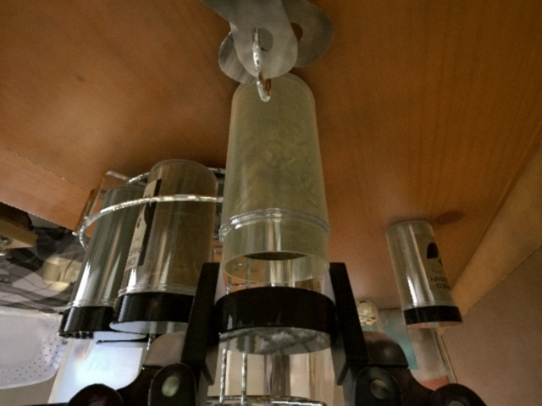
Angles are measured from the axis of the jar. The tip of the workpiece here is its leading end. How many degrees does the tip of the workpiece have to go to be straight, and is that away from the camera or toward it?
8°, toward the camera
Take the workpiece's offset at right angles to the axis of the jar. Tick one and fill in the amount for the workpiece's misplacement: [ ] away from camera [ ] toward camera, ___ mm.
Away from camera, 9.7 mm
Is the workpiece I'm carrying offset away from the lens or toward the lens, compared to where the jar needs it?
It's offset away from the lens.
